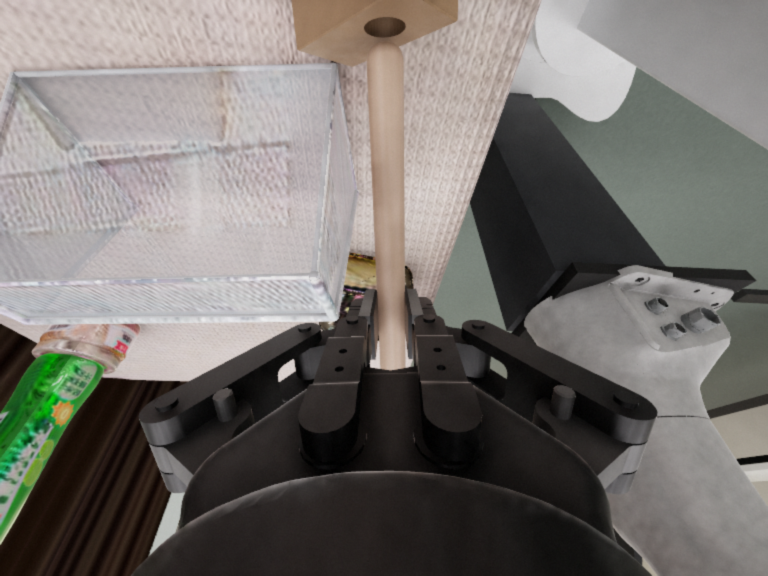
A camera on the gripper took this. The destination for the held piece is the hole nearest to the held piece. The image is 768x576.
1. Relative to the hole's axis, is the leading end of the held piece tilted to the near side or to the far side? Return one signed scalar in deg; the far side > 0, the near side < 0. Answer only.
1
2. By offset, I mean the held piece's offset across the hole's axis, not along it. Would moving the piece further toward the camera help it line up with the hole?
Yes
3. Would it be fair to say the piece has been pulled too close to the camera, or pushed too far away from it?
pushed
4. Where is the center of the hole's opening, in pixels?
(384, 27)
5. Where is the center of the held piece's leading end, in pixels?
(384, 45)
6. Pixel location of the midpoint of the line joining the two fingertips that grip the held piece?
(391, 310)
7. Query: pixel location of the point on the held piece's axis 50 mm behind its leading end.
(388, 176)
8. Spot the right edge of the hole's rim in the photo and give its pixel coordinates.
(405, 26)
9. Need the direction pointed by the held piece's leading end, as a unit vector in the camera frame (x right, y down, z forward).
[-0.03, -0.94, -0.33]
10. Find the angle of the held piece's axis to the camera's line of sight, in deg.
69°
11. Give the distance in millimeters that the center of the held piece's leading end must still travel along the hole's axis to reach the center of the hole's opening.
5 mm
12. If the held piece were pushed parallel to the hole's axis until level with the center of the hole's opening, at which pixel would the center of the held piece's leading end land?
(384, 30)
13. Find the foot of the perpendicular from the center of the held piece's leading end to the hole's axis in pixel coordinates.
(385, 43)
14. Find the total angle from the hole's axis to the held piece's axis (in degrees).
1°
